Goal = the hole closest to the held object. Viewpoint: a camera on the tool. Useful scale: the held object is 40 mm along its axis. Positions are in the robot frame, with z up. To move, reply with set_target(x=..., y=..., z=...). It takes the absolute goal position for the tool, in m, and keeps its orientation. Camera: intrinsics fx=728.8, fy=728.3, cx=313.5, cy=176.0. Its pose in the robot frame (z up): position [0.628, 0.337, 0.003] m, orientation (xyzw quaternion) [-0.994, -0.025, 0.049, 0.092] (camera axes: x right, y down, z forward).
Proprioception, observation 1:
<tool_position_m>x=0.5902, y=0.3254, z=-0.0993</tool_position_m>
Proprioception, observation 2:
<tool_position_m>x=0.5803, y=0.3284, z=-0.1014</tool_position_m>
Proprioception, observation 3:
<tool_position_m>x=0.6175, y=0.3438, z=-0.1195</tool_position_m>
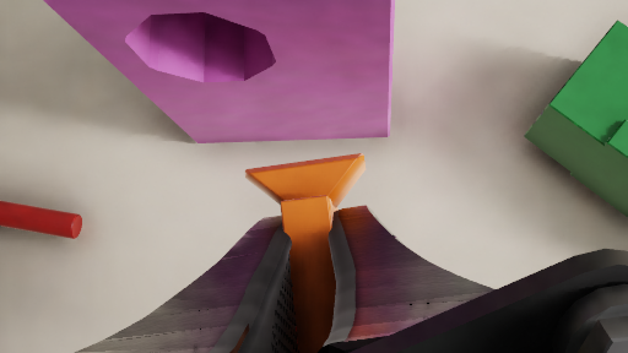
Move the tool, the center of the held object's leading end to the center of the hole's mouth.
set_target(x=0.5989, y=0.3624, z=-0.1185)
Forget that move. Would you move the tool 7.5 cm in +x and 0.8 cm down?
set_target(x=0.6925, y=0.3438, z=-0.1275)
